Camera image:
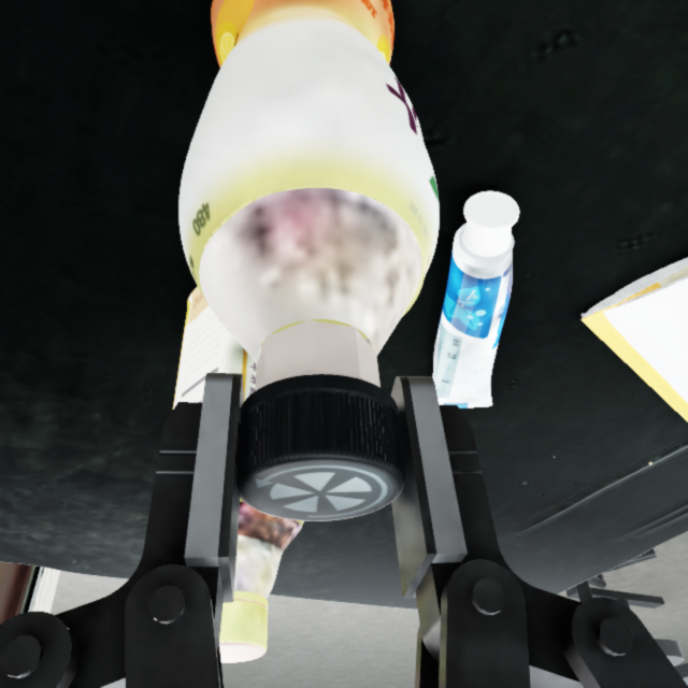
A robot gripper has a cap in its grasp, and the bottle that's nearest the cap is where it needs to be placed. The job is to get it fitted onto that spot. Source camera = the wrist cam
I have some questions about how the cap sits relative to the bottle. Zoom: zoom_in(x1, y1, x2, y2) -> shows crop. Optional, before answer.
zoom_in(170, 300, 390, 520)
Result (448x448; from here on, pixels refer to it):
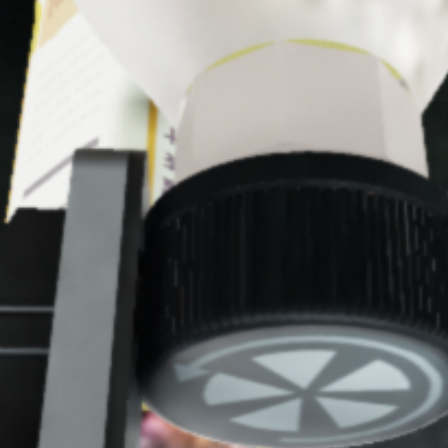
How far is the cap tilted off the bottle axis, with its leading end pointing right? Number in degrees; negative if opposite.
+1
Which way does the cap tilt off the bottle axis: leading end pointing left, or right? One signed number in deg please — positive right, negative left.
+1
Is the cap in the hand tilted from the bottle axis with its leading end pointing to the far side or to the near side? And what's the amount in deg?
Near side, 4 degrees
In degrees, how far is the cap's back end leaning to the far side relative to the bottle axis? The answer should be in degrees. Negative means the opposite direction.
+4
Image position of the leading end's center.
(303, 237)
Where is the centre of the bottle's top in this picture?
(302, 220)
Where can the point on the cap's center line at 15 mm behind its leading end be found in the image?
(306, 381)
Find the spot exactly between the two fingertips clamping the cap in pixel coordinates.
(302, 255)
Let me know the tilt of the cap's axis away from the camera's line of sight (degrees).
61 degrees
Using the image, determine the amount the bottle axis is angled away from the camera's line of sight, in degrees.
56 degrees
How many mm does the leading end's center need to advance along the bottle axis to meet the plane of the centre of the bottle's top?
2 mm
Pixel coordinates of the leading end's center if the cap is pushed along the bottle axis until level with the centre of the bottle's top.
(303, 220)
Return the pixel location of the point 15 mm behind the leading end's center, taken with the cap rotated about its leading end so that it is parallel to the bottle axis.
(308, 376)
